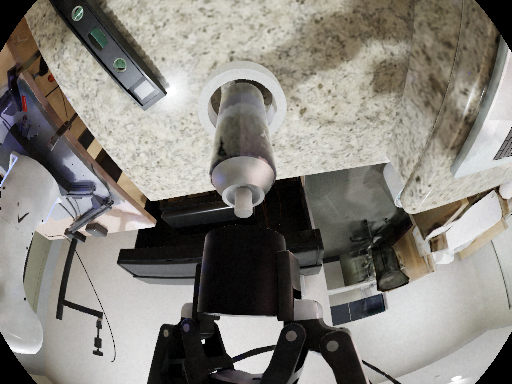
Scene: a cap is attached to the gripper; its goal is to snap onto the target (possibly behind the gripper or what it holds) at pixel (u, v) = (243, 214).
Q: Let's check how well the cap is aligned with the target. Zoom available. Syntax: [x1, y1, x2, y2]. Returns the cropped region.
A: [170, 180, 280, 290]
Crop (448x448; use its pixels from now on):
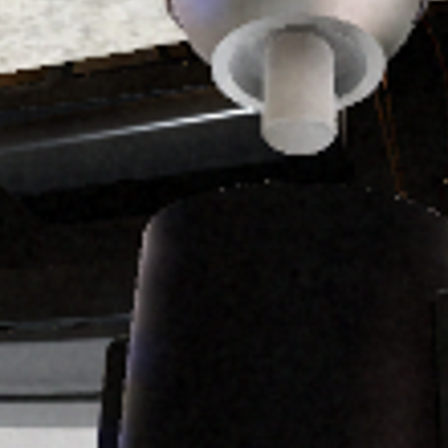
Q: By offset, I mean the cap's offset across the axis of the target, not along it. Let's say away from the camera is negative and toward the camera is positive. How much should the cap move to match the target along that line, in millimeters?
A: +6.5 mm
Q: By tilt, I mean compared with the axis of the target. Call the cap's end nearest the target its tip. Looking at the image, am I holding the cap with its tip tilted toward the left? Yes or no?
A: No
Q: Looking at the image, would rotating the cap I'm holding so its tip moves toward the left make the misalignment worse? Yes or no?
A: No
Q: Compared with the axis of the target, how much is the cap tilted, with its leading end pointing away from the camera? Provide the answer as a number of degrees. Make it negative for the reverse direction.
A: -1
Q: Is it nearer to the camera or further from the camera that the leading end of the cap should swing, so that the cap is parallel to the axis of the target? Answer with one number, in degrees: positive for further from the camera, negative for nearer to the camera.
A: 1
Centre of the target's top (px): (300, 139)
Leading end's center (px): (305, 255)
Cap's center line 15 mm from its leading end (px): (302, 345)
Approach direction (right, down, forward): [-0.06, -0.79, 0.60]
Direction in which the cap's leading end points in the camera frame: [0.01, -0.80, 0.60]
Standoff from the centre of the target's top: 17.7 mm
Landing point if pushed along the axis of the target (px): (302, 158)
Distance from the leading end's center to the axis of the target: 6.5 mm
